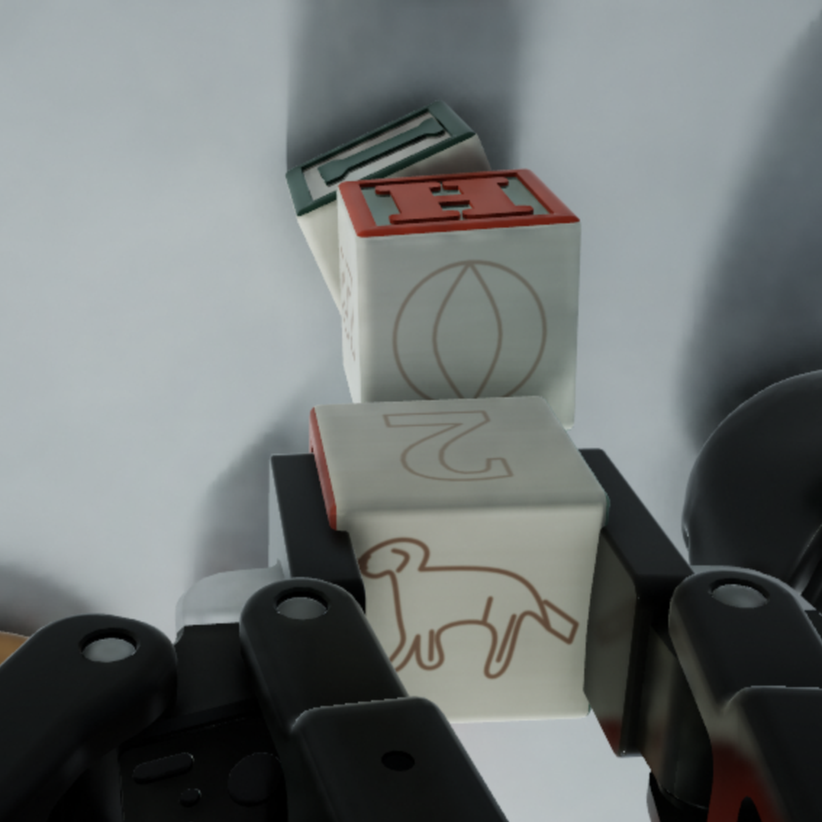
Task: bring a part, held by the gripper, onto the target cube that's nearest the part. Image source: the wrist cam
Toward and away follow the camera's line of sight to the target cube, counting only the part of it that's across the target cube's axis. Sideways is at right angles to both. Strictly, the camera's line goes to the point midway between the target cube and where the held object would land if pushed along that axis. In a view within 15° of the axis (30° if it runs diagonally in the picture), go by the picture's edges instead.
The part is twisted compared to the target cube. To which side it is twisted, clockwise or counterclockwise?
Clockwise
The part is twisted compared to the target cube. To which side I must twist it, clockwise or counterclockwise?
Counterclockwise
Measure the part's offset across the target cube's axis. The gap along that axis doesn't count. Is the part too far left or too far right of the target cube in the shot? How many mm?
Left, 14.1 mm
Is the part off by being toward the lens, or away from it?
Away from the lens, 15.3 mm.
